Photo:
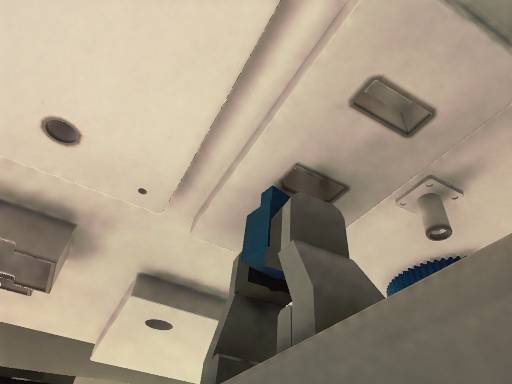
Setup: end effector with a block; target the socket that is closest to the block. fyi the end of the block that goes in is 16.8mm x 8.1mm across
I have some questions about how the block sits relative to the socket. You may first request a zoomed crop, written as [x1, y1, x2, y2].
[150, 80, 370, 300]
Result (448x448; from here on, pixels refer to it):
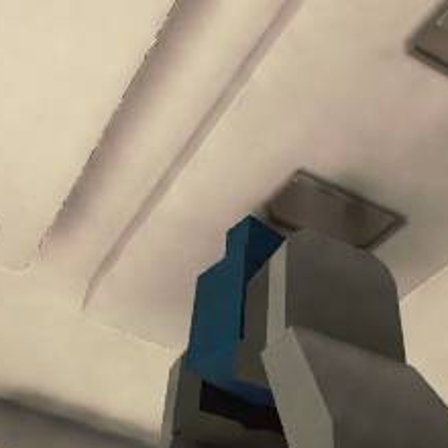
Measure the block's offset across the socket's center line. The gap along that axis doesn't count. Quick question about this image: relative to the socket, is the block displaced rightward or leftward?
It's displaced leftward.
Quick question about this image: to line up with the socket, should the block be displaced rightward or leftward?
It should be displaced rightward.
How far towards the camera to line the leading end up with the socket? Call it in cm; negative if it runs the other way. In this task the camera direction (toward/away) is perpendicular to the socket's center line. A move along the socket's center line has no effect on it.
0.38
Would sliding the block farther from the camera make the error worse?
Yes
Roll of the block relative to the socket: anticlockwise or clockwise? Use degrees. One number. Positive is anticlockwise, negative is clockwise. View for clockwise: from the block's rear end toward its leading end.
-11
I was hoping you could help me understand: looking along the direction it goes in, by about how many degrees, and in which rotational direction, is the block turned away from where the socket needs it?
11° clockwise
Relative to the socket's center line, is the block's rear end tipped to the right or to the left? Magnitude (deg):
0 deg
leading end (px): (271, 248)
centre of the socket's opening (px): (330, 218)
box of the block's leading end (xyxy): [227, 214, 318, 275]
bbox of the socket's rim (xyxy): [271, 176, 397, 251]
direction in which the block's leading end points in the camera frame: [0.09, -0.74, 0.67]
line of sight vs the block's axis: 50 deg
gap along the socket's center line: 0.36 cm
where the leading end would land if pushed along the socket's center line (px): (271, 233)
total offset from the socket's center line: 1.07 cm
